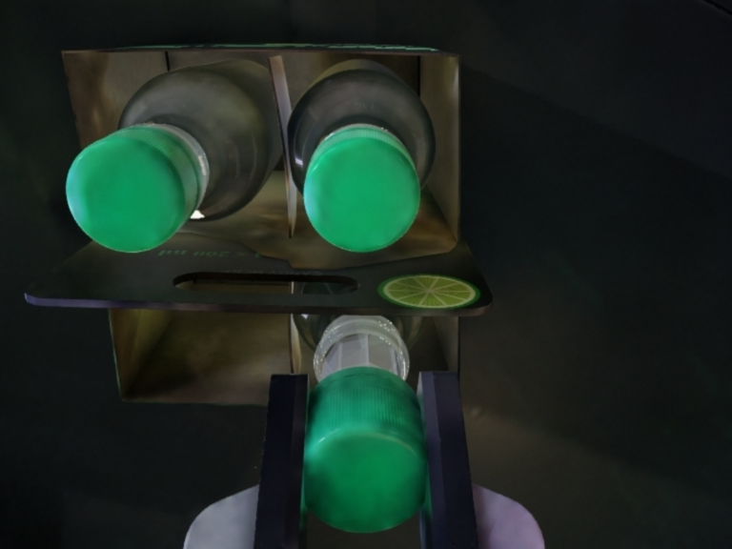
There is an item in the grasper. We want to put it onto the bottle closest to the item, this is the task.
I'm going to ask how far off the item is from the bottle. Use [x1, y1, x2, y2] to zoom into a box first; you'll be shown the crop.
[220, 209, 560, 549]
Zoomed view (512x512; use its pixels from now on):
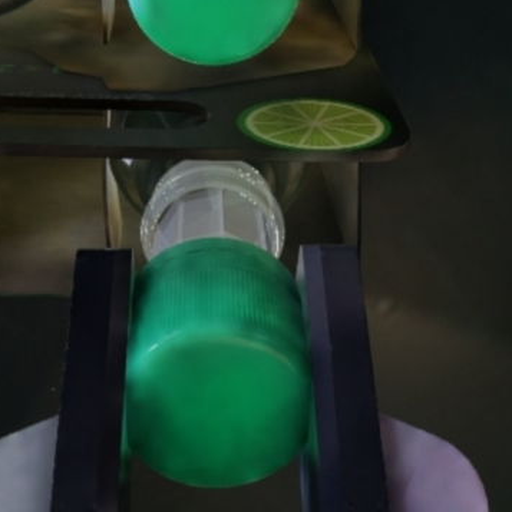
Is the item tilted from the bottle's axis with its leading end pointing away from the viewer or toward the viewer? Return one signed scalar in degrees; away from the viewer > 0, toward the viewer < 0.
-4
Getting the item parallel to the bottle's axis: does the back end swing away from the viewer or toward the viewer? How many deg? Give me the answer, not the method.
toward, 4°
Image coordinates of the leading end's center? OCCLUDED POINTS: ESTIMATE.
x=213, y=314
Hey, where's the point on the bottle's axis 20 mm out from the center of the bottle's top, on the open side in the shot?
x=214, y=357
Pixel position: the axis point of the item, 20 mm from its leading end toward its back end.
x=218, y=408
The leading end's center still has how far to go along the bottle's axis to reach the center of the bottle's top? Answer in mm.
20.9 mm
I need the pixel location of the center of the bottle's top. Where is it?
x=213, y=287
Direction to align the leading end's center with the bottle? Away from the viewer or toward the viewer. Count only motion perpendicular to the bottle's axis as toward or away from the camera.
away
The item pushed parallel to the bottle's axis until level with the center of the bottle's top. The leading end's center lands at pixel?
x=212, y=245
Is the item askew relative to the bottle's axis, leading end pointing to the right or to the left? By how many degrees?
left, 1°
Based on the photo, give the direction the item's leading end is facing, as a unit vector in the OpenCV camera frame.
[-0.04, -0.39, 0.92]
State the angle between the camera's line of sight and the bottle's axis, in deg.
30°
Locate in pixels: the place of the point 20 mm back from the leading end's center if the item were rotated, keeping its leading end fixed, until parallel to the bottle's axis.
x=214, y=400
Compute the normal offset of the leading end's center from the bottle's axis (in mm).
7.7 mm
